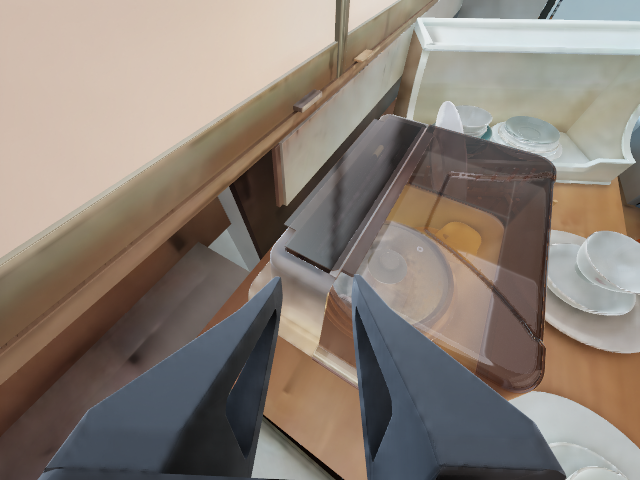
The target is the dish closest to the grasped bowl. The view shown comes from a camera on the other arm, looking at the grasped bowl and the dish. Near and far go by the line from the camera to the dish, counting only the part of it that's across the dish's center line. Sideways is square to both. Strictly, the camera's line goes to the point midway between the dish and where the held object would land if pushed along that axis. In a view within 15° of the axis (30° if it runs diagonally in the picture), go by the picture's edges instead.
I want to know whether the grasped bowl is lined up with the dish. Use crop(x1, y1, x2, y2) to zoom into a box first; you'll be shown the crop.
crop(470, 190, 640, 360)
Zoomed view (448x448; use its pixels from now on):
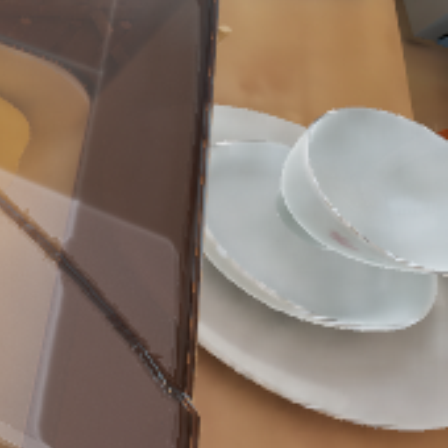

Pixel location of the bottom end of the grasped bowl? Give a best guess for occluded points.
(313, 216)

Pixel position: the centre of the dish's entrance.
(307, 225)

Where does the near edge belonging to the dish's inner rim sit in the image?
(235, 261)

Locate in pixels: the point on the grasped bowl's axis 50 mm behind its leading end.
(389, 190)

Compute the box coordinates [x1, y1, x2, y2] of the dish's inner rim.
[194, 142, 432, 324]

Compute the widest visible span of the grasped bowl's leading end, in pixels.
90 px

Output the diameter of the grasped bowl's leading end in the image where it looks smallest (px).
54 px

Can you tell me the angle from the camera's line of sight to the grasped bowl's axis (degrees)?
51°

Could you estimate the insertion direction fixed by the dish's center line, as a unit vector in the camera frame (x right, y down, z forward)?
[0.01, 0.57, 0.82]

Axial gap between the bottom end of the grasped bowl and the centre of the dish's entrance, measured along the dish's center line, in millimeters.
4.7 mm

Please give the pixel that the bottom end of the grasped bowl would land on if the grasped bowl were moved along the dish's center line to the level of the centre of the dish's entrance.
(307, 218)

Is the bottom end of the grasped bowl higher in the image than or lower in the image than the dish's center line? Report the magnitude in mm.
higher, 3.8 mm

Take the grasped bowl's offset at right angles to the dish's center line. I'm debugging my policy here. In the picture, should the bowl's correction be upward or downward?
Downward

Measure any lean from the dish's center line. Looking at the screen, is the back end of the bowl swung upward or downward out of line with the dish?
downward

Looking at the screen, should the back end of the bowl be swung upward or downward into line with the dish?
upward

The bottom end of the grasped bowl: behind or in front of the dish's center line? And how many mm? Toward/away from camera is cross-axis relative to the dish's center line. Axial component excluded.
Hard to tell from this view: somewhere between 2.0 mm behind and 12.0 mm behind. A closer look or another angle would help.
